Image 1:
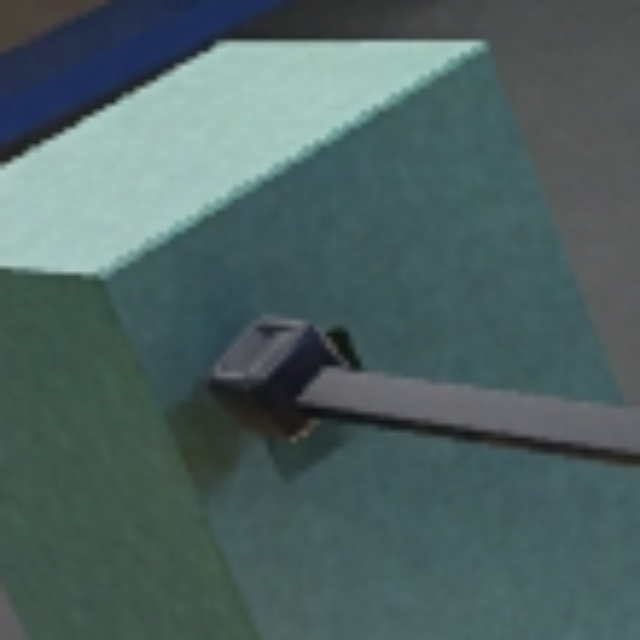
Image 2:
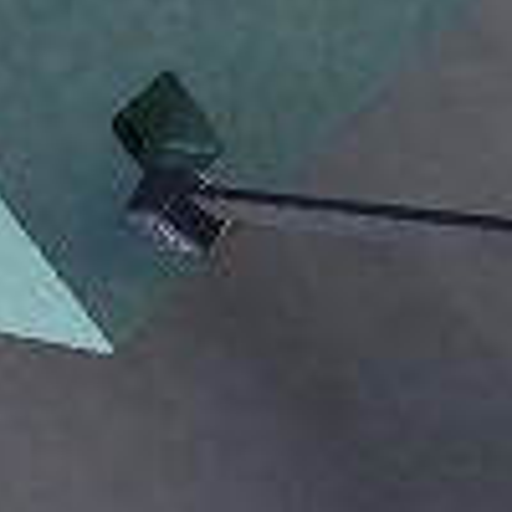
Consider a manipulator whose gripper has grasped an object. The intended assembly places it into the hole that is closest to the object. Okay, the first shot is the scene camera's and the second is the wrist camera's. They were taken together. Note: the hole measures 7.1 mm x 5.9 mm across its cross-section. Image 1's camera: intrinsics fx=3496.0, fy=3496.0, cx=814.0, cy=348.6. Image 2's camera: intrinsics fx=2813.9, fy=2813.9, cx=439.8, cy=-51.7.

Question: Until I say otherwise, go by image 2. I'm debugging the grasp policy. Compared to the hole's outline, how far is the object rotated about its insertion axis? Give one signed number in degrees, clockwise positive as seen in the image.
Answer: -16.1°
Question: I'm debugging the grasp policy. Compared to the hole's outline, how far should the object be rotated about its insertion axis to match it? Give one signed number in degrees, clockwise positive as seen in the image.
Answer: 16.1°
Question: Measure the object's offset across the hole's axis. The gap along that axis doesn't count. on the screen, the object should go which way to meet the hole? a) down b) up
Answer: b
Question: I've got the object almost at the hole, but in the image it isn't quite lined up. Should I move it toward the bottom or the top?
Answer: top
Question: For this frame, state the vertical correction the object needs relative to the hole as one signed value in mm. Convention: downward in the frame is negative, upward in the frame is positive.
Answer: +4.7 mm
